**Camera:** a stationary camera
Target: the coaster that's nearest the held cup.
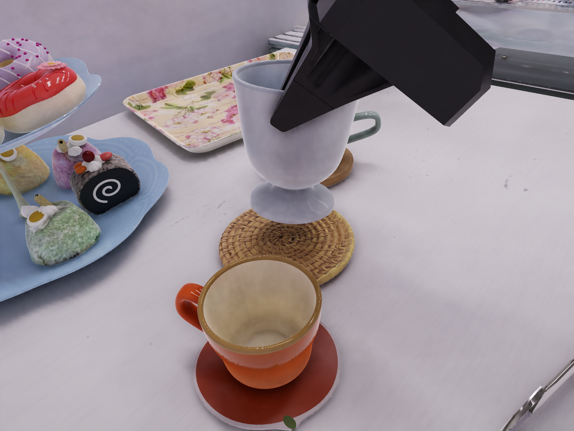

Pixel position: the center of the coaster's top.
(286, 237)

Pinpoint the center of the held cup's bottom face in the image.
(292, 200)

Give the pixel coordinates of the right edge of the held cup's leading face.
(334, 200)

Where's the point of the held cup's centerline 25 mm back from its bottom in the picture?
(293, 171)

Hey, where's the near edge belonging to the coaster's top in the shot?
(289, 287)

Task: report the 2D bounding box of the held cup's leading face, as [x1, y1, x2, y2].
[249, 180, 334, 224]

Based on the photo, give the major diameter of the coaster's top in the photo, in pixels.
134

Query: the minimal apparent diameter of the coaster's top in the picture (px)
88

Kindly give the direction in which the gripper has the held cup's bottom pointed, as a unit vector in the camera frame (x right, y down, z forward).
[-0.03, 0.84, 0.54]

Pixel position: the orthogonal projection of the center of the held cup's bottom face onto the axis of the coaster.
(283, 205)

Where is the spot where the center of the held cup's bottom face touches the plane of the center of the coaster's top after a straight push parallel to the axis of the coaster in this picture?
(294, 231)

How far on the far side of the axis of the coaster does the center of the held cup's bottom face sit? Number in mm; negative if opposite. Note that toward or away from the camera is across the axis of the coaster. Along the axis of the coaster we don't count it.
5.9

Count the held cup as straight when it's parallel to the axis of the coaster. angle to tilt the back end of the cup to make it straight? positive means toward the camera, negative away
+5°

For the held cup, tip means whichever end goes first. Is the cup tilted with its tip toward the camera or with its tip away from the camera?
It's tilted 5° with its tip toward the camera.

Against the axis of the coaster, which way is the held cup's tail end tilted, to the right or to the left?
Right

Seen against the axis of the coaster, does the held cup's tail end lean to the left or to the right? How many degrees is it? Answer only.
6 degrees right
